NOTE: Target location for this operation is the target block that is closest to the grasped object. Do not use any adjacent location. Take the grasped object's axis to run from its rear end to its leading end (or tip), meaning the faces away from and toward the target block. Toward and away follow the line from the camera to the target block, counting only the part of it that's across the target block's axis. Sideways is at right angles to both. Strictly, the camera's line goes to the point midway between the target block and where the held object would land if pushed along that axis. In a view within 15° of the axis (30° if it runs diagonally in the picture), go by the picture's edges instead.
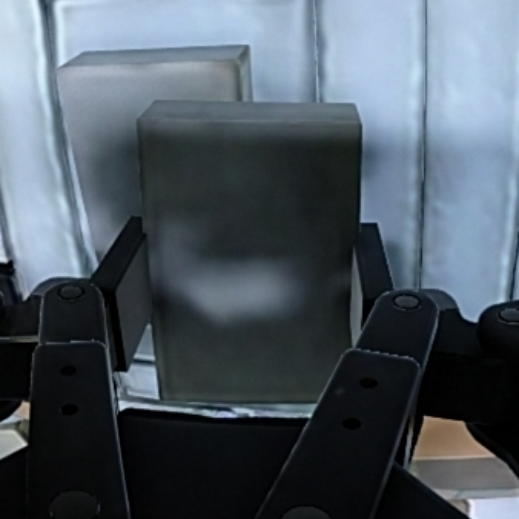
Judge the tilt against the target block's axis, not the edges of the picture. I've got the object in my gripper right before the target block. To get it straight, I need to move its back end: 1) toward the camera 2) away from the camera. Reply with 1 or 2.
2
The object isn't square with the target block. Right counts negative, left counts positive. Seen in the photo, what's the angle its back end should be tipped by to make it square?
3°
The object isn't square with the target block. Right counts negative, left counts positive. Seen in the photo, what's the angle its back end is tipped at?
-3°
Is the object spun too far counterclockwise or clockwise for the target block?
Clockwise
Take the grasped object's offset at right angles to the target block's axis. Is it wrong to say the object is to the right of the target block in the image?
No
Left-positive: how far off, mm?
-28.1 mm
